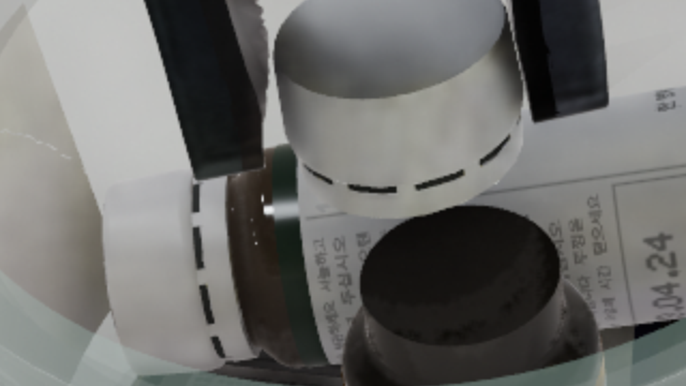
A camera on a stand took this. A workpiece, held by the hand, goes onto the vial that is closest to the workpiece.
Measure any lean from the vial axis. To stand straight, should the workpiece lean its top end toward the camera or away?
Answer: toward

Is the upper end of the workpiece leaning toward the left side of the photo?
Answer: Yes

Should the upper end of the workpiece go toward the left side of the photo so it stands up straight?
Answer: No

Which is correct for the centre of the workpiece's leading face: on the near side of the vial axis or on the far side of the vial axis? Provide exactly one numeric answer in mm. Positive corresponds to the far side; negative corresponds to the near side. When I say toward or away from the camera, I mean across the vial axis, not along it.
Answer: 11.8

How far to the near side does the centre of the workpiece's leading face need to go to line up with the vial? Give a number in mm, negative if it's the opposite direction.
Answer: 11.8
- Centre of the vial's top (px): (459, 274)
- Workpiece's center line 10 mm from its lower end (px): (394, 61)
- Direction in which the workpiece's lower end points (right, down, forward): [0.20, 0.76, 0.62]
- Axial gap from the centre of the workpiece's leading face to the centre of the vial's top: 5.1 mm
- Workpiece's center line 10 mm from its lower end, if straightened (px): (399, 68)
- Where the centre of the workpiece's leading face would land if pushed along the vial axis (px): (418, 191)
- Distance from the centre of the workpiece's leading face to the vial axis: 12.0 mm
